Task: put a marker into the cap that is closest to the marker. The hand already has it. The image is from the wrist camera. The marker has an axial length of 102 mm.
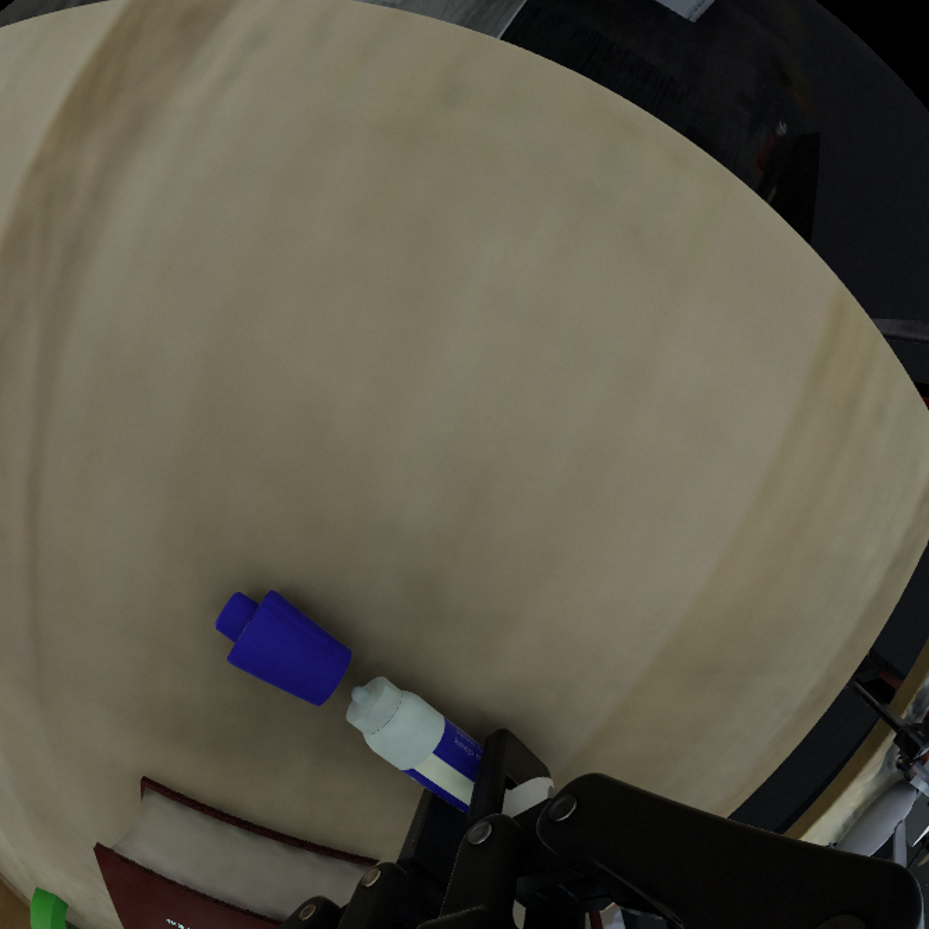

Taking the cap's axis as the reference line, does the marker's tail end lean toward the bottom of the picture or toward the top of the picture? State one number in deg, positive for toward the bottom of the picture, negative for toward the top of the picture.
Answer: 9
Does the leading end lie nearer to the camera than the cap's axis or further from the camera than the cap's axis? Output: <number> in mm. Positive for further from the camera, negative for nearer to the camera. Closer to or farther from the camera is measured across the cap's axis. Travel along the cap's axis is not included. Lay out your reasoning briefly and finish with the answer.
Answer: Leading end at [353, 689], cap at [333, 677]
Gap along the axis ≈ 5.4 mm
Pushed straight in, it lands at [333, 677]
Its miss has a component of 0.2 px further from the camera
Scale that way ≈ 0.96 px/mm
Offset = 0.2 / 0.96 = 0.2 mm
=> 0.2
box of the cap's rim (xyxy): [317, 651, 350, 703]
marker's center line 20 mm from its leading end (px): [415, 737]
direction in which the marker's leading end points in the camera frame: [-0.69, -0.70, -0.18]
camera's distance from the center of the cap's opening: 10.4 cm
